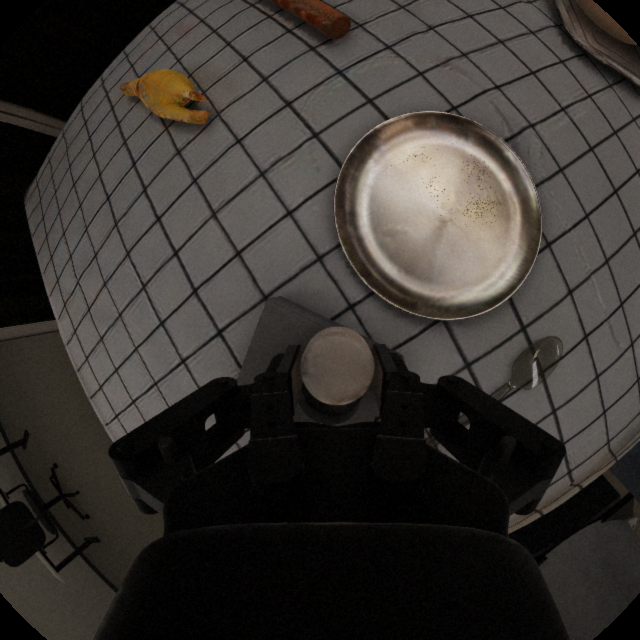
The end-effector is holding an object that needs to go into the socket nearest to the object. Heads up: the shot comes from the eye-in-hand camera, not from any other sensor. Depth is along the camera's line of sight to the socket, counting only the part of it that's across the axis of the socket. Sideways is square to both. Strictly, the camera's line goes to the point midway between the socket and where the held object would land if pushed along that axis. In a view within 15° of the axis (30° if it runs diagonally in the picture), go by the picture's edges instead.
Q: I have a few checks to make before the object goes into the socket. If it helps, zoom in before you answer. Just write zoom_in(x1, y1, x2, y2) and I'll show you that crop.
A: zoom_in(160, 220, 390, 450)
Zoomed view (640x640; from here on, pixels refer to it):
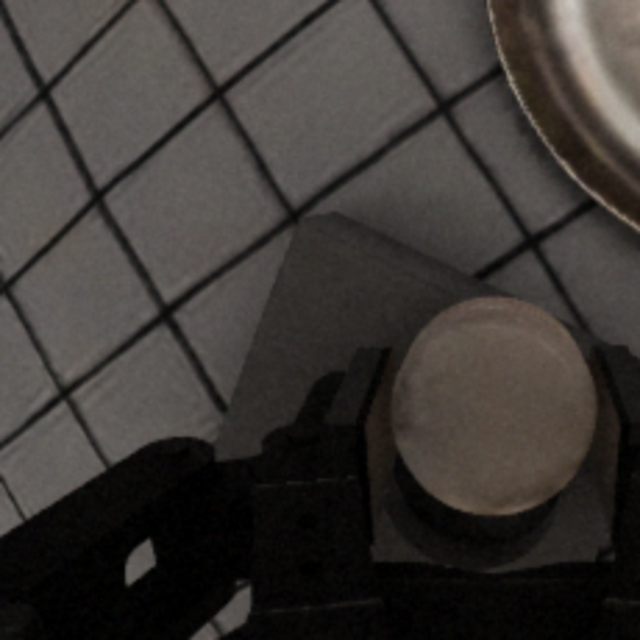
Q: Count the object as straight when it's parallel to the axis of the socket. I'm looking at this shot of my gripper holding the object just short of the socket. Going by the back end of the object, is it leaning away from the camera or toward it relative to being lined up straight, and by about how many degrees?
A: Toward the camera, 5.2°
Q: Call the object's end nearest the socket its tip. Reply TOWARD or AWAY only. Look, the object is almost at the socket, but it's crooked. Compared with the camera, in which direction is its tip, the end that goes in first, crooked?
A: AWAY
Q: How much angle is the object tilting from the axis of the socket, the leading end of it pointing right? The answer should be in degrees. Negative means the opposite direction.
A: -7.6
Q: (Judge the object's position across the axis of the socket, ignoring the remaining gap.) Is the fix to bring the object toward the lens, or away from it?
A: Away from the lens, 24 mm.
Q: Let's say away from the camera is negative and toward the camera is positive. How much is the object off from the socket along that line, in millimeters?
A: +24 mm
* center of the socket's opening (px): (468, 484)
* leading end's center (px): (493, 392)
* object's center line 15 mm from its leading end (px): (493, 413)
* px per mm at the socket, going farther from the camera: 4.1
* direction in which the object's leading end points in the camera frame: [0.06, -0.12, 0.99]
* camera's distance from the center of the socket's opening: 17.9 cm
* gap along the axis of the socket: 8 mm
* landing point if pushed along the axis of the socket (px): (499, 381)
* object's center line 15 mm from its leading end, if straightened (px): (480, 414)
